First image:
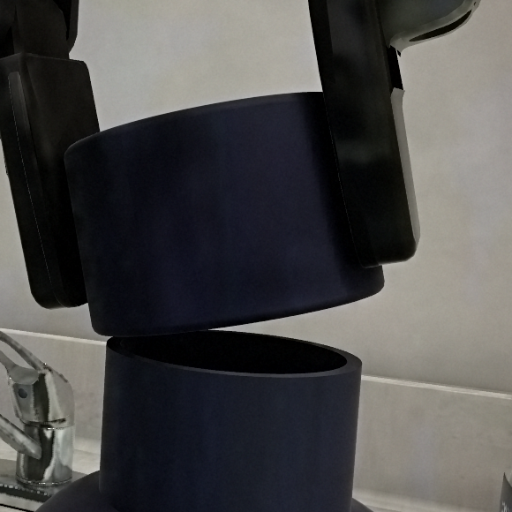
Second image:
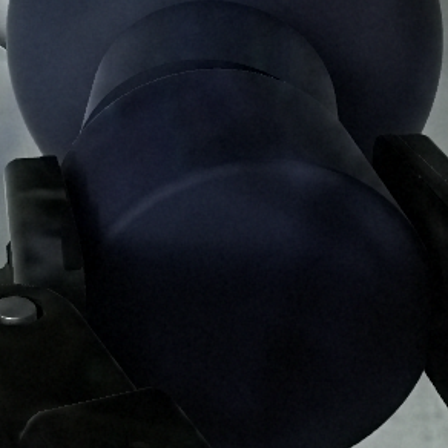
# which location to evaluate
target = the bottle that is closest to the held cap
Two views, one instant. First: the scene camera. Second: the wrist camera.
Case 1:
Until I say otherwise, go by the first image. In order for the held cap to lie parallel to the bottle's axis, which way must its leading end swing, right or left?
Left

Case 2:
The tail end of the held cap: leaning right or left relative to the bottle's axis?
Left

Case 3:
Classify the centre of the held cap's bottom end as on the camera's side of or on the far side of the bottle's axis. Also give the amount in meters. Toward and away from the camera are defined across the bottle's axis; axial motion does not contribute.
0.0018 m to the far side

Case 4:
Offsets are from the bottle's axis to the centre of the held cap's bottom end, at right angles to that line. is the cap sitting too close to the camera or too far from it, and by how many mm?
too far from the camera, 1.8 mm

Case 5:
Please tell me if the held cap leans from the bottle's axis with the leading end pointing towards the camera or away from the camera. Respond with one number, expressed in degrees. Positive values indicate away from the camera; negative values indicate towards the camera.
-2

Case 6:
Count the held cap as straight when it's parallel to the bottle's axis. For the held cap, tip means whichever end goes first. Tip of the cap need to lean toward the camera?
No
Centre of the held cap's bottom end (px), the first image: [235, 310]
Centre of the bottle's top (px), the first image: [231, 349]
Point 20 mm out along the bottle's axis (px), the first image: [240, 212]
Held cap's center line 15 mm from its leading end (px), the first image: [218, 210]
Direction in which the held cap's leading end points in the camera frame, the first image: [0.17, 0.99, 0.00]
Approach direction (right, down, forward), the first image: [-0.05, 1.00, 0.07]
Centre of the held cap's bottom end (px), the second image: [206, 212]
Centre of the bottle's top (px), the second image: [206, 180]
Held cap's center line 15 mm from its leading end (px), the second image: [230, 272]
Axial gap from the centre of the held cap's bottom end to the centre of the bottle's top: 0.0055 m
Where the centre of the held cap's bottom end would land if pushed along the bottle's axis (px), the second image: [207, 191]
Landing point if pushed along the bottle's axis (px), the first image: [233, 347]

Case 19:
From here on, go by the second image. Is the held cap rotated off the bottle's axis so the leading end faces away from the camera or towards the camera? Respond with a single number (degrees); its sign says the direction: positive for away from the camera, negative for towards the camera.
3

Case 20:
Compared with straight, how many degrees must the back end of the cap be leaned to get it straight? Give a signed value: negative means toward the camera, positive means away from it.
+3°

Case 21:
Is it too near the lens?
No
